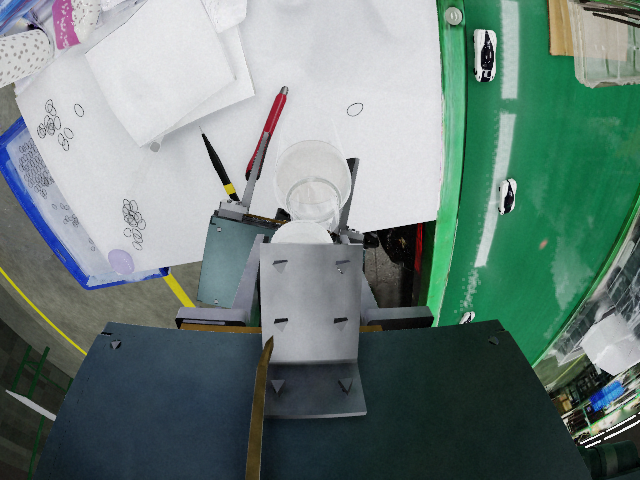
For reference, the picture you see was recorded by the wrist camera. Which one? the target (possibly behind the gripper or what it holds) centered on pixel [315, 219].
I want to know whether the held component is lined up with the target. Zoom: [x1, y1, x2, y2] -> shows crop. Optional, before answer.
[230, 160, 370, 300]
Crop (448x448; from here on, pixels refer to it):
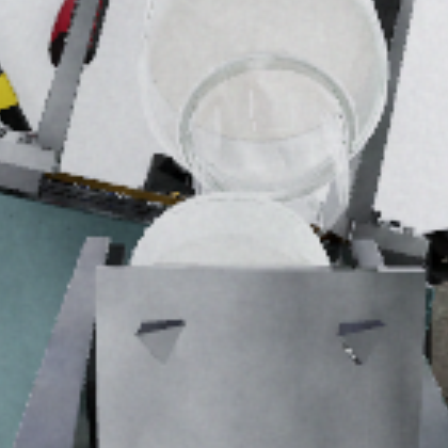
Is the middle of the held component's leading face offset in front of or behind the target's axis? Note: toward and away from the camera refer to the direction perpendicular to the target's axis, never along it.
Behind
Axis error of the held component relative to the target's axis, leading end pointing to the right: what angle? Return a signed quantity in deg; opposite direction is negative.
-1
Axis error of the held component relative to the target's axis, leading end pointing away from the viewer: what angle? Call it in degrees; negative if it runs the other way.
13
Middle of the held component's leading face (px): (229, 283)
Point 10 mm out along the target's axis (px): (274, 221)
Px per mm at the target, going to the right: 4.8
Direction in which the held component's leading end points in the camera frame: [-0.07, -0.46, 0.89]
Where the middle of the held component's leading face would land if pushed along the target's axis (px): (227, 200)
